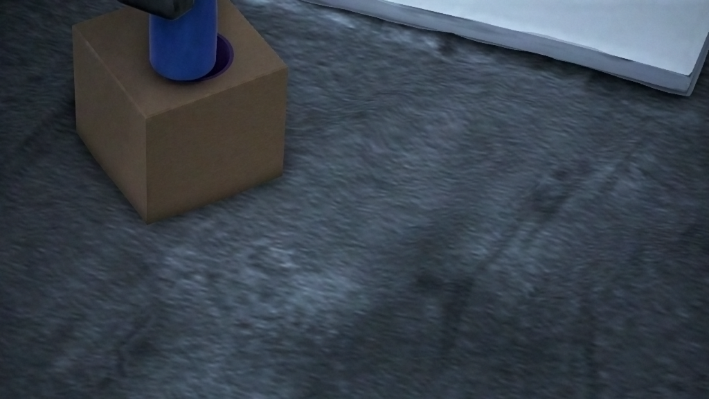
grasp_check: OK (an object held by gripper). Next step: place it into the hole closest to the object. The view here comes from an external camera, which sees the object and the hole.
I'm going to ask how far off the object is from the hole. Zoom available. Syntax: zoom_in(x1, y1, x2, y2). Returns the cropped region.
zoom_in(80, 0, 260, 180)
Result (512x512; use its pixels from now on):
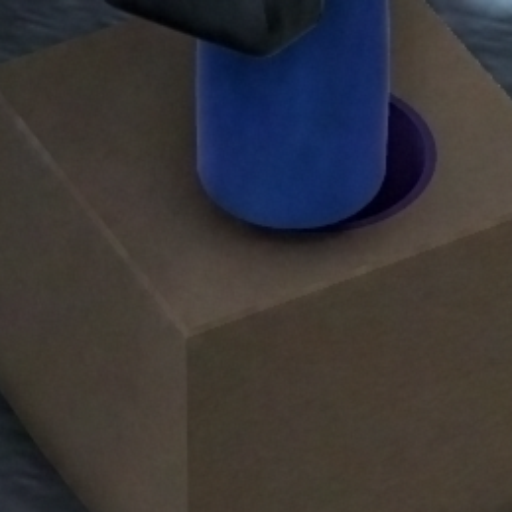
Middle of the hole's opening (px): (317, 153)
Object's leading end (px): (291, 166)
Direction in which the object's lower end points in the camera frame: [-0.07, 0.70, 0.71]
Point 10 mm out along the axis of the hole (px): (318, 67)
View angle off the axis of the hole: 49 degrees
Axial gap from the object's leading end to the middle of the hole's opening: 2.5 mm
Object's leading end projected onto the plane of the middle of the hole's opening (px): (291, 187)
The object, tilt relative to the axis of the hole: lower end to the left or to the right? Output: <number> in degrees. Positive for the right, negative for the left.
0
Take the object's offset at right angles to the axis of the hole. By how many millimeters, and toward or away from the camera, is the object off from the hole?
4.7 mm toward the camera.
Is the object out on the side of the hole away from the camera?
No
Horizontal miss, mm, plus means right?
-2.3 mm
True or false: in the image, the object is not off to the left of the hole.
False
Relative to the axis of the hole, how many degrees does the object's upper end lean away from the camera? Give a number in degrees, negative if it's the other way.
-1
